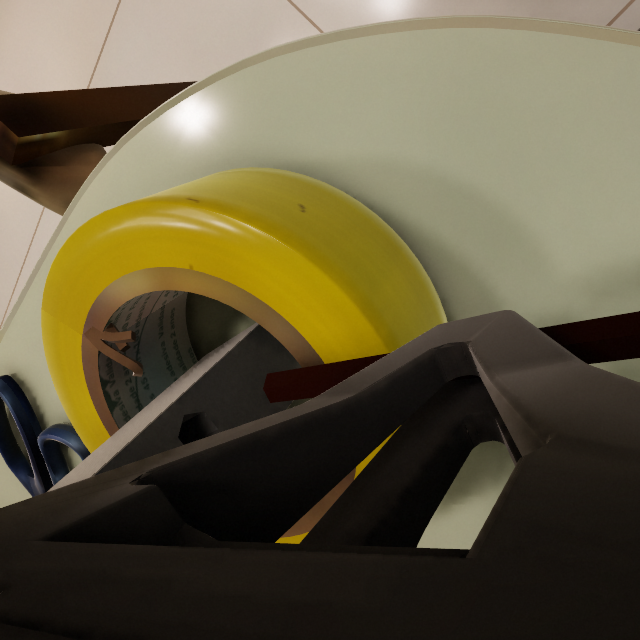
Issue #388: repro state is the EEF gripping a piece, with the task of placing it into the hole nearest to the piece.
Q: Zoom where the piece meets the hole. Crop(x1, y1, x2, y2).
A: crop(120, 250, 410, 540)
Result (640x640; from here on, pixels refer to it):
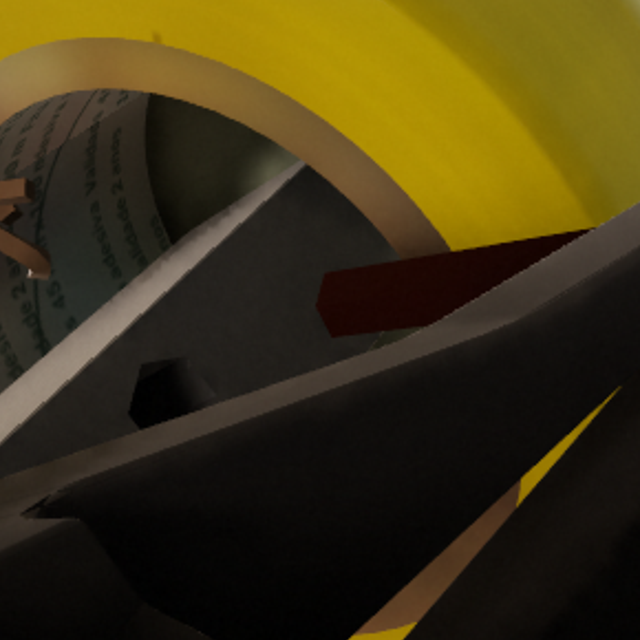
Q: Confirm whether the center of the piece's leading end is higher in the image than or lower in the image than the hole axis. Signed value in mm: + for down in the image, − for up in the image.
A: -1.6
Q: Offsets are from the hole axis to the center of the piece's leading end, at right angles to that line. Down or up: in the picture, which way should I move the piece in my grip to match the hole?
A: down
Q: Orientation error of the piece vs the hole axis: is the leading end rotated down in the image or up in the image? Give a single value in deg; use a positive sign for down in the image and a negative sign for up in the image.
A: -14
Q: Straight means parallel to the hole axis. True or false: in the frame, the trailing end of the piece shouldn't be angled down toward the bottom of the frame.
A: True
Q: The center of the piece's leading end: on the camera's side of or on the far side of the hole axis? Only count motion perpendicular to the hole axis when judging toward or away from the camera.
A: far side
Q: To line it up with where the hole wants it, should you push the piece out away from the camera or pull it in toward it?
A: Pull in
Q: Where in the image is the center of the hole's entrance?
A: [174, 404]
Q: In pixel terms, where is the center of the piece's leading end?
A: [339, 303]
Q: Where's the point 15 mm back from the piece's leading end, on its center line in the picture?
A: [457, 286]
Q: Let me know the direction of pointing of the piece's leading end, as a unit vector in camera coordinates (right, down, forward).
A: [-0.80, 0.18, 0.57]
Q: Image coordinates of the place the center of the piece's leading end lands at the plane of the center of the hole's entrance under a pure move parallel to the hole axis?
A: [187, 381]
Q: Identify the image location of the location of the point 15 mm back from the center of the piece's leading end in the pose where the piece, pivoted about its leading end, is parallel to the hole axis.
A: [444, 250]
